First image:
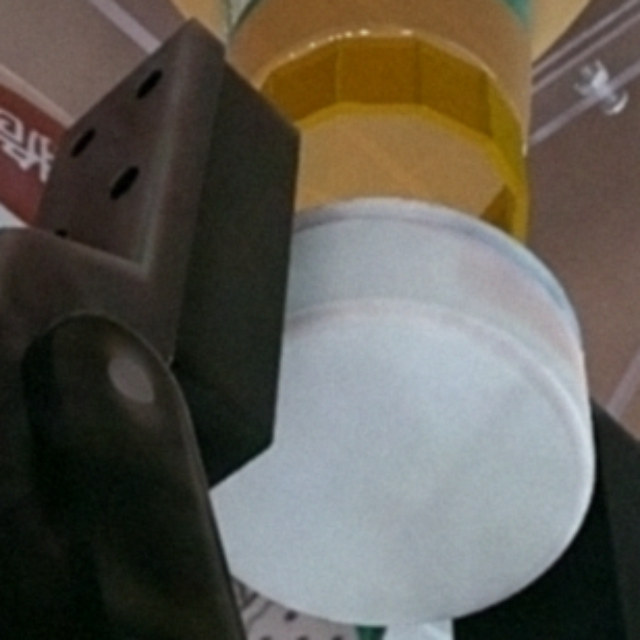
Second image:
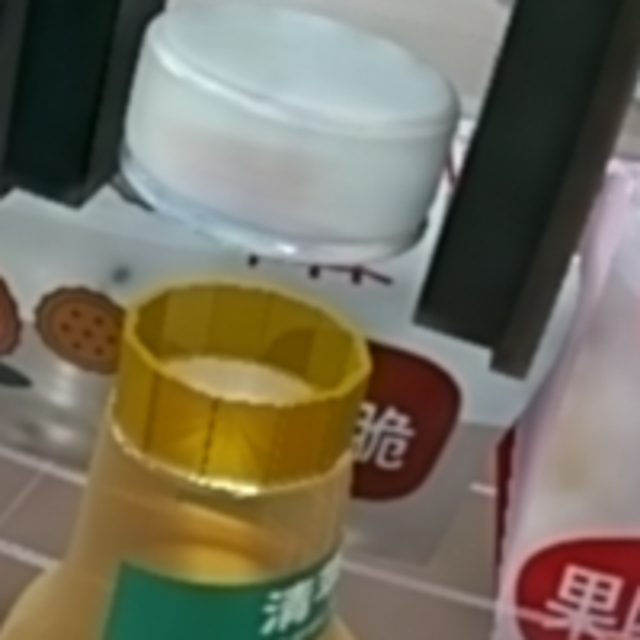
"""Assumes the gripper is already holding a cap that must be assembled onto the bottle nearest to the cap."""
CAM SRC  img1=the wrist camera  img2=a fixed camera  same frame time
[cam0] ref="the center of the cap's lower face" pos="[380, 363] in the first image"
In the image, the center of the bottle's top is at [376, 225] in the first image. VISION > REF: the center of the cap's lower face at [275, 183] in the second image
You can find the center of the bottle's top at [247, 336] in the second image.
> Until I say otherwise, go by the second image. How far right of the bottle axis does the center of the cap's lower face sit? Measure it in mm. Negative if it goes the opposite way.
-0.2
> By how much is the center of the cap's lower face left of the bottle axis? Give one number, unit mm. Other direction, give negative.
0.2
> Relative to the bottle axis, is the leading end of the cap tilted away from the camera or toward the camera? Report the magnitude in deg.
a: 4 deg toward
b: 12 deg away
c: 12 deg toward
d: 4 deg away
d
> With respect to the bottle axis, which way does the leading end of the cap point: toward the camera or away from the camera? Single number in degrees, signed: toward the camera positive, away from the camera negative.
-4
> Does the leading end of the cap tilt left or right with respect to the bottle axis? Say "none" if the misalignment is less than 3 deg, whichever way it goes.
Left
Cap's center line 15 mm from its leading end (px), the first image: [379, 466]
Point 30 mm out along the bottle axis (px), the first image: [375, 426]
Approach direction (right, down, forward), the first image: [0.08, -0.59, 0.80]
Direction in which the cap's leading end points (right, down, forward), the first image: [0.09, -0.51, 0.85]
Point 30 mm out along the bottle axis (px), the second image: [289, 119]
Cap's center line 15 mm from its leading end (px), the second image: [304, 71]
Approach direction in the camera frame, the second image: [-0.16, 0.93, 0.32]
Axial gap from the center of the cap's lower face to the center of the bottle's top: 21.8 mm
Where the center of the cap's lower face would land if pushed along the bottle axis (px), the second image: [245, 337]
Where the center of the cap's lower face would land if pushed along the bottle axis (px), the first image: [381, 223]
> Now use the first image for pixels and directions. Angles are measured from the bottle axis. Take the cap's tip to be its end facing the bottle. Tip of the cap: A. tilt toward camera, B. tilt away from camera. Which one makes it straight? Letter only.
A
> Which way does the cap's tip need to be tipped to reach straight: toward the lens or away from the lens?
Toward the lens, by 6°.
